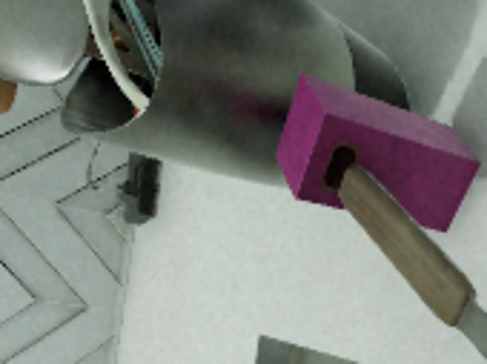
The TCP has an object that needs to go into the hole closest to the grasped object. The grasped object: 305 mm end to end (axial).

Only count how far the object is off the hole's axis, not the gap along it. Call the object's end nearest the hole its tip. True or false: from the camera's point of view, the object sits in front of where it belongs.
False

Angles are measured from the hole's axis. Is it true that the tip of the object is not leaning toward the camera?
No

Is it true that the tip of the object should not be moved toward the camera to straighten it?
Yes

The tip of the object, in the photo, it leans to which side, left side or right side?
left

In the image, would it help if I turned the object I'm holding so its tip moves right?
Yes

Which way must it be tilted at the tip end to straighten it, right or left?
right
